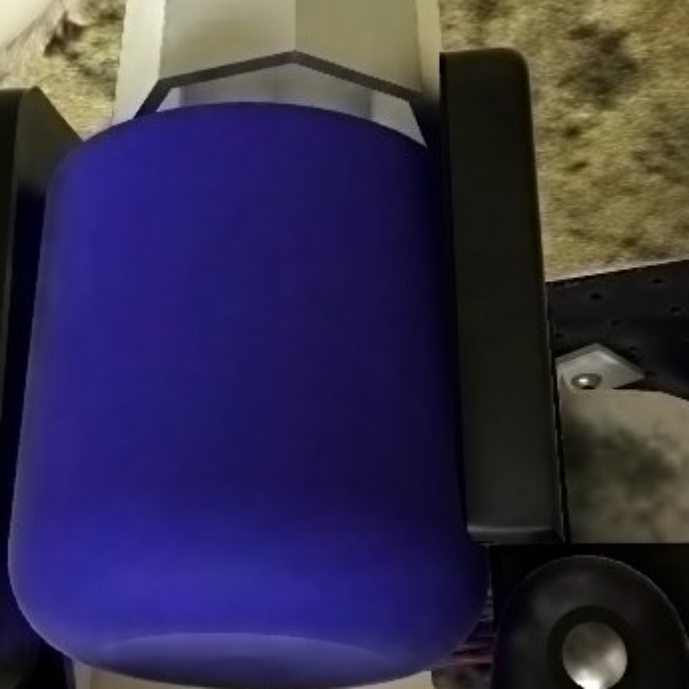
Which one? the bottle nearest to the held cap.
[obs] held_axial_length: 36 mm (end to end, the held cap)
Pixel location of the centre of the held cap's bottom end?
[254, 214]

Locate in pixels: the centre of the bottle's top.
[280, 166]

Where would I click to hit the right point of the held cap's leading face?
[463, 219]

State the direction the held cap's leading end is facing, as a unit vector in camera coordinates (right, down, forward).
[0.04, -0.83, 0.56]

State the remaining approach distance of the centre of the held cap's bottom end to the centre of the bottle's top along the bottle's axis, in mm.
4.2 mm

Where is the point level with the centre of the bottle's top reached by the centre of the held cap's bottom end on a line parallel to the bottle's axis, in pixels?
[255, 175]

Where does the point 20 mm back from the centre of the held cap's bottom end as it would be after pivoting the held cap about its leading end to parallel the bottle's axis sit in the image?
[246, 430]

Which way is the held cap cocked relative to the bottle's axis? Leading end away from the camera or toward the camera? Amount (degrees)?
toward, 6°

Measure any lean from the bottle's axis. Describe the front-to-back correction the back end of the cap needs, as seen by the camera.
Leaning toward the camera

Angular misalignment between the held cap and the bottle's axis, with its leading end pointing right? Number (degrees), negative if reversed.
-1

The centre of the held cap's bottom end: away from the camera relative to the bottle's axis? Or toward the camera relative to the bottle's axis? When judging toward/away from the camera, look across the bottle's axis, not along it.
away
